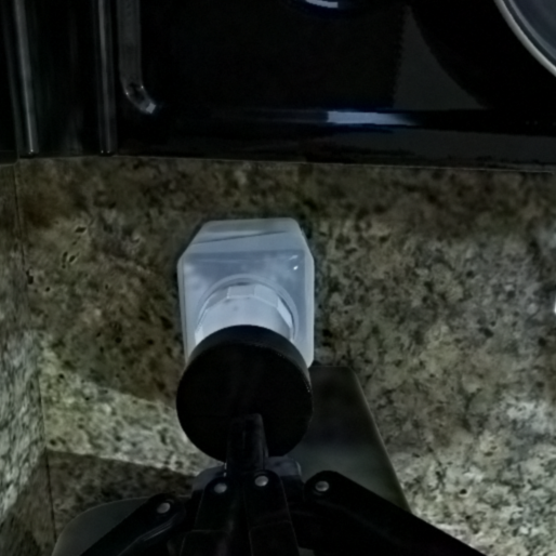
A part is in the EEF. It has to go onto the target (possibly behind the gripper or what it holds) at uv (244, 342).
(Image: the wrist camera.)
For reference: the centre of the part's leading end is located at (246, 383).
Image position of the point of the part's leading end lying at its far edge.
(241, 438)

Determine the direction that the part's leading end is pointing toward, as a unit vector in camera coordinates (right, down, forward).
[0.07, -0.34, 0.94]

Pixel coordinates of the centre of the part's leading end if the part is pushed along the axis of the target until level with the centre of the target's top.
(248, 355)

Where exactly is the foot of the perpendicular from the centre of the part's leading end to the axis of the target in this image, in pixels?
(241, 368)

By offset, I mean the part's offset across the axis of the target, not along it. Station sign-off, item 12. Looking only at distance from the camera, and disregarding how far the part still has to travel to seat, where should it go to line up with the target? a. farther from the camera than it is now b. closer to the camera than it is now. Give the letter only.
b

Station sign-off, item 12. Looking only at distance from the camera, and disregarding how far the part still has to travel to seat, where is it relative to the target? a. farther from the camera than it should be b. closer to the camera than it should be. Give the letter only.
a

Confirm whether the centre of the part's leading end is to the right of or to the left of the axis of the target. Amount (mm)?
right, 2.5 mm

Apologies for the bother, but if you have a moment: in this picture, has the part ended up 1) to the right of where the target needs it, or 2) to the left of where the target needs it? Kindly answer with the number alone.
1
